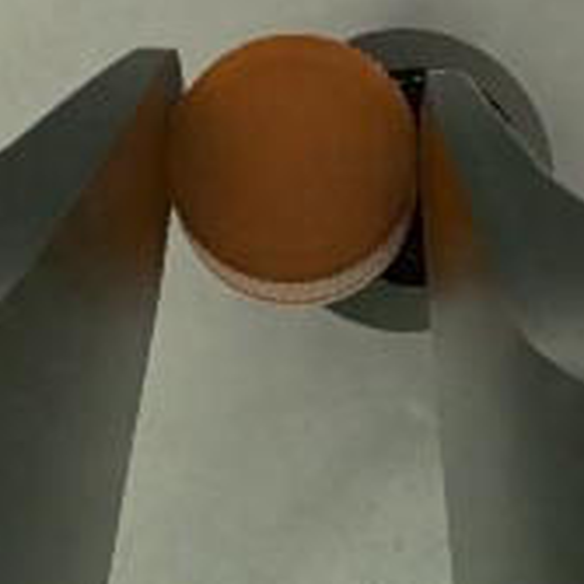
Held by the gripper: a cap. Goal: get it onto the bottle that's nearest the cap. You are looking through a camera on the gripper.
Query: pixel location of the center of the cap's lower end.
[296, 183]
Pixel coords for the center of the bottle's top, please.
[428, 174]
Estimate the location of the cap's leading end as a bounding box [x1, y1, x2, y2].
[177, 68, 416, 307]
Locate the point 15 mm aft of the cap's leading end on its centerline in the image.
[292, 154]
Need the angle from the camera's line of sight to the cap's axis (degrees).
12 deg
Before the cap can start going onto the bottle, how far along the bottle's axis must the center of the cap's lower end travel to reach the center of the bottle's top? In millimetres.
Unclear when looking along the axis: about 0 to 9 mm. A look from the side would settle it.
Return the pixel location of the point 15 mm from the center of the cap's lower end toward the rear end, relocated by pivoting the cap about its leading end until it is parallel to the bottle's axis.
[296, 183]
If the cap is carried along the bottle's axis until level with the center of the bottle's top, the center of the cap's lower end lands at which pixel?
[296, 183]
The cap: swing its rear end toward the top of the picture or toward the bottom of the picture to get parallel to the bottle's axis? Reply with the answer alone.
Down
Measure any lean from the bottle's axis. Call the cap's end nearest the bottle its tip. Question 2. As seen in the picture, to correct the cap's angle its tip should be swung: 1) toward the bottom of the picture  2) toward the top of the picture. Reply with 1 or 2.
2
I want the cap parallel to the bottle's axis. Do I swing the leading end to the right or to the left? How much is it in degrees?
Left, 2 deg
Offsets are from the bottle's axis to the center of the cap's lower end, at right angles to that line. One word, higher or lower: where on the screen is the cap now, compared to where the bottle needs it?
lower
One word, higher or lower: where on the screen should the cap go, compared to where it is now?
higher
